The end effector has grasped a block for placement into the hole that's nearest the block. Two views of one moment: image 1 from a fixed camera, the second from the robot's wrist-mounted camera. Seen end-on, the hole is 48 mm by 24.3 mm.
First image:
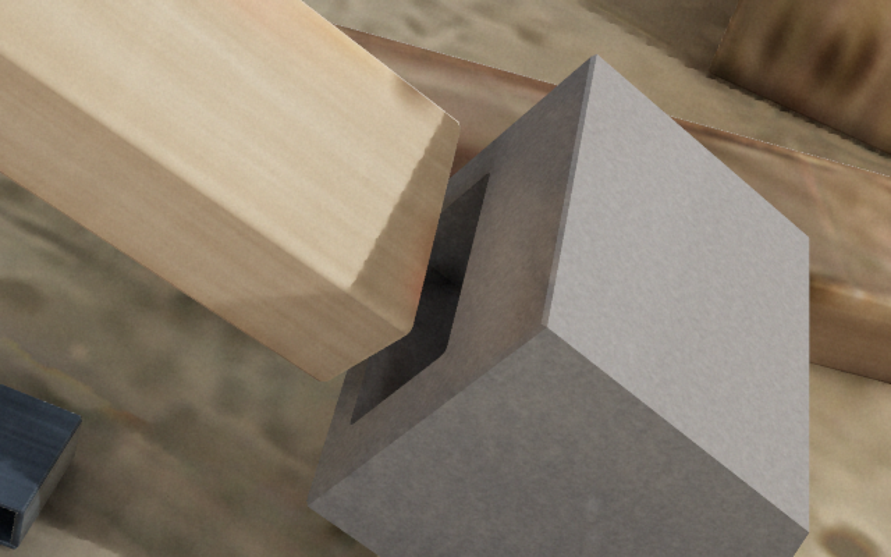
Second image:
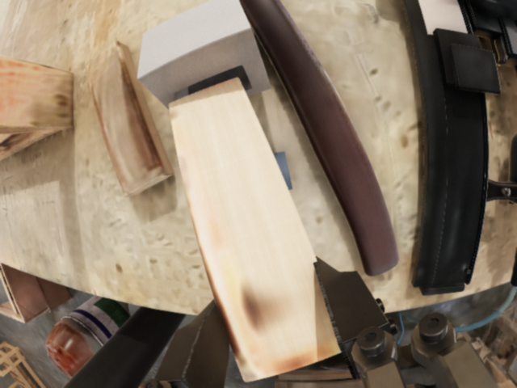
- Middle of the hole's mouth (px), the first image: (422, 293)
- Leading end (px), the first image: (396, 252)
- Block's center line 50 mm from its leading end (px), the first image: (156, 80)
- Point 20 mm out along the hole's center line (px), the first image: (330, 222)
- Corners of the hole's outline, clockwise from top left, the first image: (403, 244), (491, 170), (445, 352), (348, 427)
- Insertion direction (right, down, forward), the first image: [0.75, 0.58, 0.32]
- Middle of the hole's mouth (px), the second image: (213, 89)
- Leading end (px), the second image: (207, 100)
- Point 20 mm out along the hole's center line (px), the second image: (217, 112)
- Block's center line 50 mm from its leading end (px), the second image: (227, 162)
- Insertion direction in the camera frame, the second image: [-0.23, -0.92, 0.30]
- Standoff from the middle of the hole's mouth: 6.6 mm
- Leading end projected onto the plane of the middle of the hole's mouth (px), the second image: (206, 93)
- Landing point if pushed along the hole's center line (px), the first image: (425, 274)
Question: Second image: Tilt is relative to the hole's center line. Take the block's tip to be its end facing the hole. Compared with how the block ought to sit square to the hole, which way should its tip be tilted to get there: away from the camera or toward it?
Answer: Toward it
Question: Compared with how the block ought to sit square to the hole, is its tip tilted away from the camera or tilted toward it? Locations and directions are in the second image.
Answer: Away from the camera
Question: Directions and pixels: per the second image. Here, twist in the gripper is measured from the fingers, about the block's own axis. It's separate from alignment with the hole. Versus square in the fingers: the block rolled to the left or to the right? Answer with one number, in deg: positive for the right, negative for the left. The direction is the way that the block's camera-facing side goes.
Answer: 9
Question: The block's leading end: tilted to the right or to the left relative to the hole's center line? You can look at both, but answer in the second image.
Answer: Left
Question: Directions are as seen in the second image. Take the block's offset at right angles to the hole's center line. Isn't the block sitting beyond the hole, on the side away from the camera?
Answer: Yes
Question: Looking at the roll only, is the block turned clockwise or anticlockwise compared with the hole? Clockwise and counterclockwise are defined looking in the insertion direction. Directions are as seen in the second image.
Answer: Clockwise
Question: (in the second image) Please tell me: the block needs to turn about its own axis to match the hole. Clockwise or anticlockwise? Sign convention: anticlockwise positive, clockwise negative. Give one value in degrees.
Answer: 8
